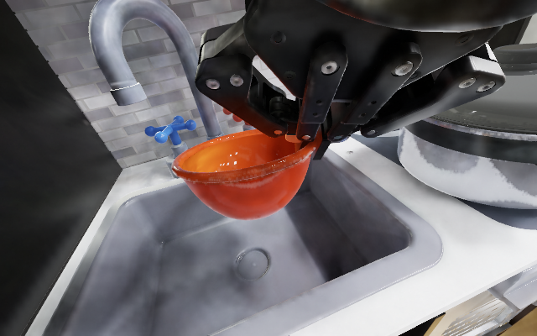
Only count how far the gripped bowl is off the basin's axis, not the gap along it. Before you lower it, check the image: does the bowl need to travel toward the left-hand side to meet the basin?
Yes
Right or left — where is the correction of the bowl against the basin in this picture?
Left
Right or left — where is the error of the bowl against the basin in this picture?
Right
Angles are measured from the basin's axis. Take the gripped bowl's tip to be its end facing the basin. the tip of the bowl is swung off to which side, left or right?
left
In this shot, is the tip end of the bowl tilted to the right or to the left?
It's tilted to the left.
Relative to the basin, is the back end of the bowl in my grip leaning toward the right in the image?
Yes
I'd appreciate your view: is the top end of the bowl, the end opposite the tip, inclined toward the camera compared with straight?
No
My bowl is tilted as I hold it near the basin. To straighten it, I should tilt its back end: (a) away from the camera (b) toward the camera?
b
